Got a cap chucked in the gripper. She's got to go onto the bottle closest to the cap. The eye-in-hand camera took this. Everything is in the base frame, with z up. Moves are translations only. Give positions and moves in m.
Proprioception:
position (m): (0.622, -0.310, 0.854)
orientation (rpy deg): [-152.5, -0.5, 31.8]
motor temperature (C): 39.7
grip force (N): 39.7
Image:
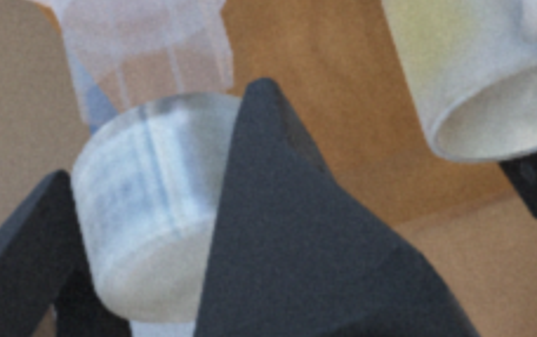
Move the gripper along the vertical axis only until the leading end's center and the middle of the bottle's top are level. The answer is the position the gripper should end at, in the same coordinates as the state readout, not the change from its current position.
(0.622, -0.310, 0.845)

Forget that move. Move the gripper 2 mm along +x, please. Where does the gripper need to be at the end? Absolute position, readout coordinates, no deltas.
(0.624, -0.310, 0.854)
